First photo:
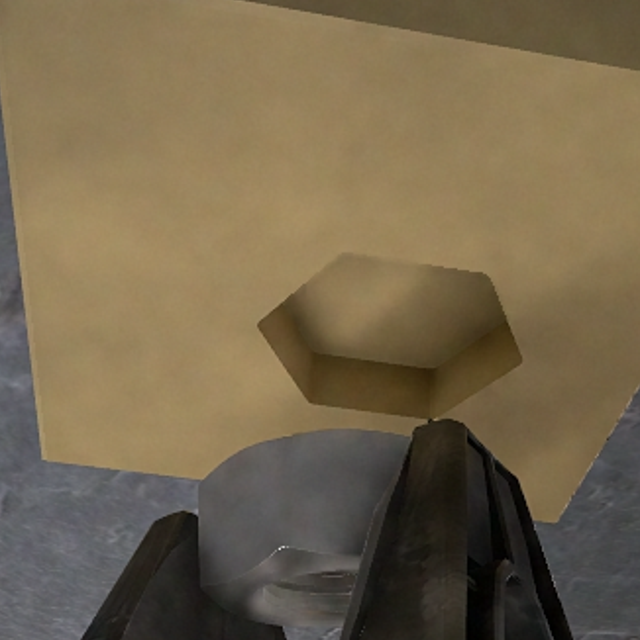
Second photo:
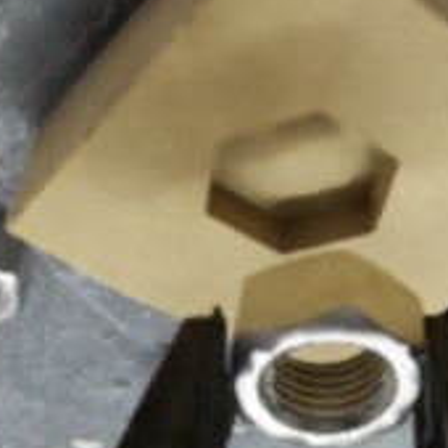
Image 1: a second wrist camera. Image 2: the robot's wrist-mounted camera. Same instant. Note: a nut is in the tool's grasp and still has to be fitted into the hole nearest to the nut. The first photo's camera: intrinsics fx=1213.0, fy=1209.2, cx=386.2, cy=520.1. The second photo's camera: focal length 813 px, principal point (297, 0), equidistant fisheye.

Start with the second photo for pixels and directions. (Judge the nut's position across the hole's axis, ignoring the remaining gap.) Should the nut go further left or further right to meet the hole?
left
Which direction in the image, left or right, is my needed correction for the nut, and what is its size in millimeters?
Left, 2.9 mm
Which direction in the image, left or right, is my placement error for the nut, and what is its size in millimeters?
Right, 2.9 mm
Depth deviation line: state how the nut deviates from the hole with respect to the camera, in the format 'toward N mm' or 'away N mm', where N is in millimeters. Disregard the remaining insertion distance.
away 5.7 mm
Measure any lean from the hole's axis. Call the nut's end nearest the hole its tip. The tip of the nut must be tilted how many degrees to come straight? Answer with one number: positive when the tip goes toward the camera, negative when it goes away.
+12.4°
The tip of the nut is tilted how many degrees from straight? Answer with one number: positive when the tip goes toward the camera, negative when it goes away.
-12.4°
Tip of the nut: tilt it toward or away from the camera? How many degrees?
Toward, 12.4°
